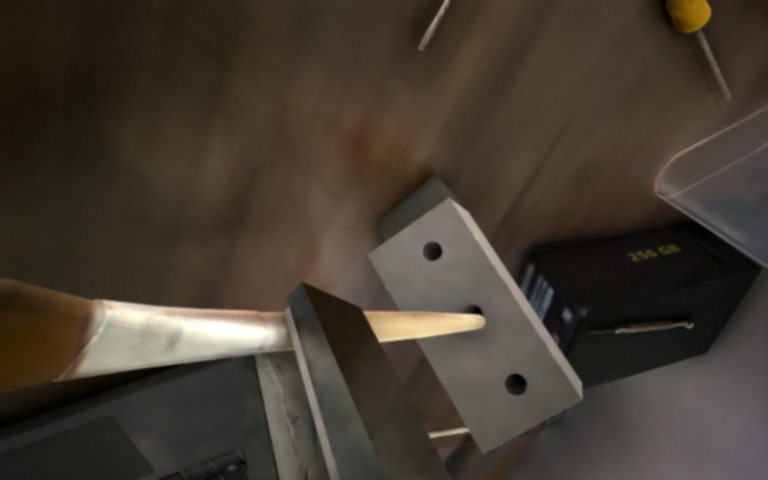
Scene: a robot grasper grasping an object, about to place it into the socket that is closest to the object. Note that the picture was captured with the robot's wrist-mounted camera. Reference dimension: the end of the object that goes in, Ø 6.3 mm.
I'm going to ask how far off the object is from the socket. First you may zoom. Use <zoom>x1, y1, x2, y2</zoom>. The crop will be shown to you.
<zoom>420, 270, 520, 370</zoom>
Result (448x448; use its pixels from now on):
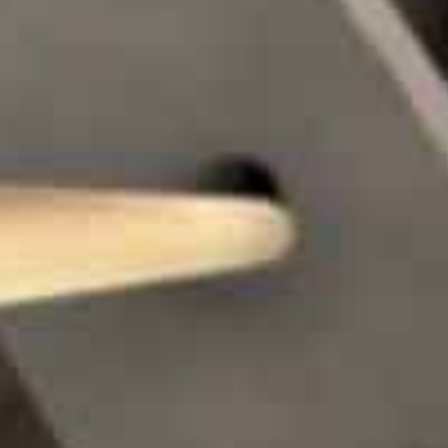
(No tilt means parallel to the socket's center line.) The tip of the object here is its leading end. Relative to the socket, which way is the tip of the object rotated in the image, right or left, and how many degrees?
Right, 8 degrees
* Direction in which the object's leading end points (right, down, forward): [0.47, 0.12, 0.87]
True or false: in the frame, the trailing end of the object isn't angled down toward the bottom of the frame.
True
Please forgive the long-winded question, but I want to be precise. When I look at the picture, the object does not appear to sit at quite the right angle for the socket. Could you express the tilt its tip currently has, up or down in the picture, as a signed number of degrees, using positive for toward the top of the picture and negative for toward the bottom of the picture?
-2°
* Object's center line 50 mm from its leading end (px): [44, 242]
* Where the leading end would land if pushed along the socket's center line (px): [282, 227]
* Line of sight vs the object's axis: 18°
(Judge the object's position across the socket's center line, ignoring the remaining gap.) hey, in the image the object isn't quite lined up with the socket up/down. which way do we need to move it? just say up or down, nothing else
up
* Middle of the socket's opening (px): [234, 201]
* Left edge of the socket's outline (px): [188, 201]
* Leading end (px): [269, 231]
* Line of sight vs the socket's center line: 11°
